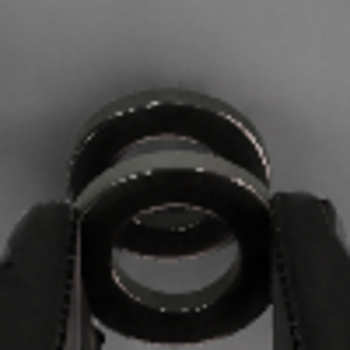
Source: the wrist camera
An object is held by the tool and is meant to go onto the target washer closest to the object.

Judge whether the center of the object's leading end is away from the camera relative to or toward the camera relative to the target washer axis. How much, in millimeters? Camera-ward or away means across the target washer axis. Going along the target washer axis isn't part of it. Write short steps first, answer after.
Leading end at [175, 242], target washer at [168, 186]
Gap along the axis ≈ 7.8 mm
Pushed straight on, it lands at [174, 169]
Its miss has a component of 17.0 px toward the camera
Scale that way ≈ 8.26 px/mm
Offset = 17.0 / 8.26 = 2.1 mm
Answer: Toward, 2.1 mm
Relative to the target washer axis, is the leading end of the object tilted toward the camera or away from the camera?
Away
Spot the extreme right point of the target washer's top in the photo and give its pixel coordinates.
[272, 185]
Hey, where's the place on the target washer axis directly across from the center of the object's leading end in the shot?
[169, 260]
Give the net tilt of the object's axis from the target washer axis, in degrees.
3 deg
